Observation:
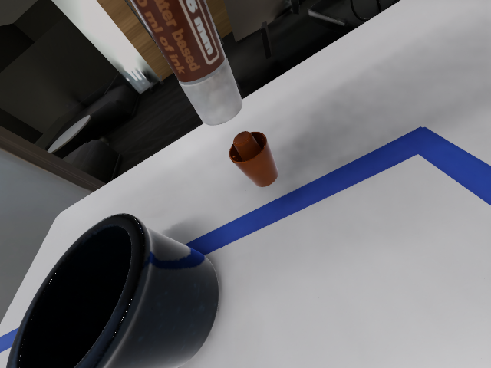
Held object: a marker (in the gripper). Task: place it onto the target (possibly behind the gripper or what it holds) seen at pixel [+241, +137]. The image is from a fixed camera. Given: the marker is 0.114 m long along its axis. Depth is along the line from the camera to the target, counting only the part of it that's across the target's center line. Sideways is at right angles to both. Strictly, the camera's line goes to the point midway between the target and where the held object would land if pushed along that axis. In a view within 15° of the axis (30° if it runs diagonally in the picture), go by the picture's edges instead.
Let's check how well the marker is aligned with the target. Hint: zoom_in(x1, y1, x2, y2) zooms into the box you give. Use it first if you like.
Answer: zoom_in(130, 10, 290, 170)
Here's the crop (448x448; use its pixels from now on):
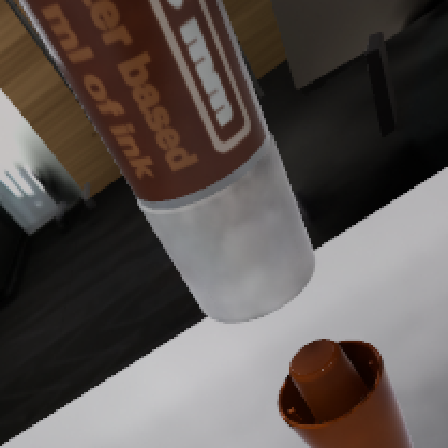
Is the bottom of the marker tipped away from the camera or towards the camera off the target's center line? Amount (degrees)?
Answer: 5° away
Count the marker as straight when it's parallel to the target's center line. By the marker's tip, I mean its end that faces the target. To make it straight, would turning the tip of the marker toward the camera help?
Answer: Yes
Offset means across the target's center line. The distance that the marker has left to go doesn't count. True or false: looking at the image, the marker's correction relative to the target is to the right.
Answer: True
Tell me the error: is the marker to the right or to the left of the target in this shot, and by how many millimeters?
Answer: To the left, 0.9 millimeters
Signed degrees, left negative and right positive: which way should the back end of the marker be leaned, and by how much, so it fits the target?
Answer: -6°
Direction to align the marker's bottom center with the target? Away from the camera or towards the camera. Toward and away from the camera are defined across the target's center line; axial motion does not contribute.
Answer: towards
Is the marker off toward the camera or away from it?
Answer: away
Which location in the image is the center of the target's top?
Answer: [312, 356]
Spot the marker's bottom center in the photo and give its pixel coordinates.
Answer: [257, 280]
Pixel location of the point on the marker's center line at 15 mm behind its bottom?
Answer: [207, 175]
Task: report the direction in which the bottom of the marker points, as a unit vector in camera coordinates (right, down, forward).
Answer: [0.30, 0.53, 0.79]
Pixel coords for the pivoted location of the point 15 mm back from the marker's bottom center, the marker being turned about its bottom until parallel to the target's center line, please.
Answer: [193, 179]
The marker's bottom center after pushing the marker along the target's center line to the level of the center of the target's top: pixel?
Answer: [296, 342]
